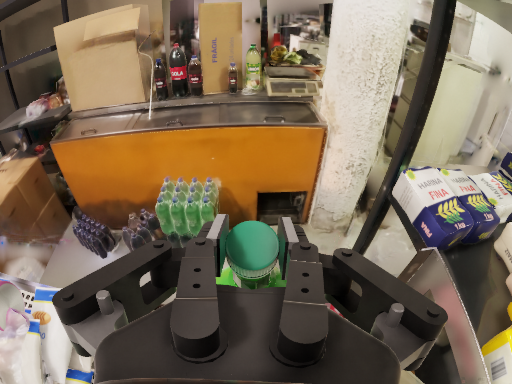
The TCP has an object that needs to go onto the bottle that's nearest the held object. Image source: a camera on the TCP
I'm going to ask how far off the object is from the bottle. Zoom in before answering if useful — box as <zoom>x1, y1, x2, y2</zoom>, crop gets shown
<zoom>200, 210, 300, 310</zoom>
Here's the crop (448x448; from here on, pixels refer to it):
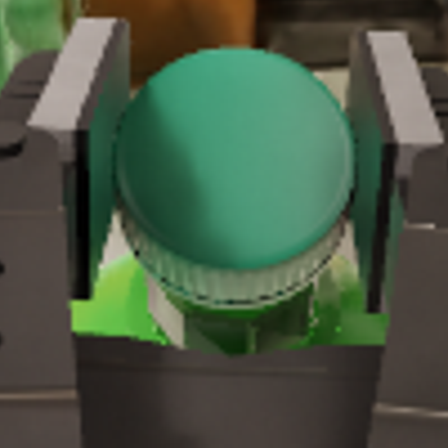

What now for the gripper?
Tilt the object's top 16° away from the camera, pivoting on its lower end. Then guide it straight on.
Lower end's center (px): [233, 197]
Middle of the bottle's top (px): [234, 252]
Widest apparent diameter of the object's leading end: 232 px
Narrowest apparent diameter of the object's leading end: 215 px
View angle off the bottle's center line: 33°
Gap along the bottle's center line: 12.9 mm
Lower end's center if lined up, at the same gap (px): [235, 200]
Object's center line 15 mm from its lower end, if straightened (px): [234, 128]
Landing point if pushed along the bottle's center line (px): [232, 249]
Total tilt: 16°
